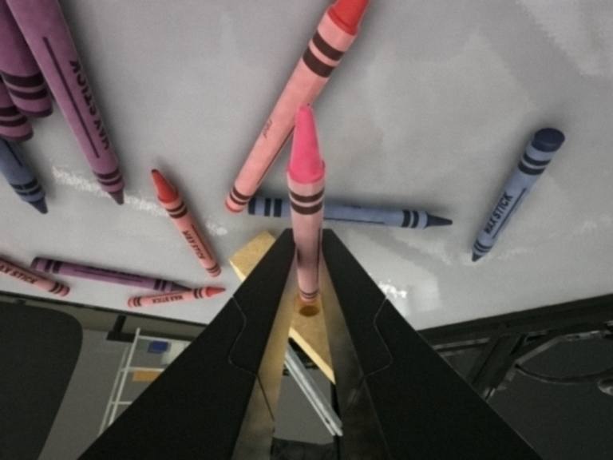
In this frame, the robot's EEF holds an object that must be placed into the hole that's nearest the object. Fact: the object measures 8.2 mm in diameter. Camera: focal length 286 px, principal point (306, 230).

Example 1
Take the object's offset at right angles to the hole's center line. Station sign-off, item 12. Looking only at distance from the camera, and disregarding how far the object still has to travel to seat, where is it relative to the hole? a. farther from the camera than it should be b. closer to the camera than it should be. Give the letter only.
a
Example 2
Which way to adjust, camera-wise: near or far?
Near.
